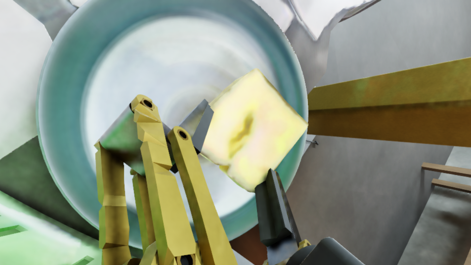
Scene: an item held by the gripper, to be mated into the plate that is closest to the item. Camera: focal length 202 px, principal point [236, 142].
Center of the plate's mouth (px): [217, 131]
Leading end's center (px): [243, 130]
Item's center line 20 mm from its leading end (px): [253, 131]
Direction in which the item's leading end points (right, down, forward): [-0.38, -0.10, 0.92]
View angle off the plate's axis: 19 degrees
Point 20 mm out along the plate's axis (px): [224, 132]
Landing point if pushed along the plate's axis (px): [233, 129]

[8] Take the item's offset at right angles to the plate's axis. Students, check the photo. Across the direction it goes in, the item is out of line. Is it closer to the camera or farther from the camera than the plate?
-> Farther
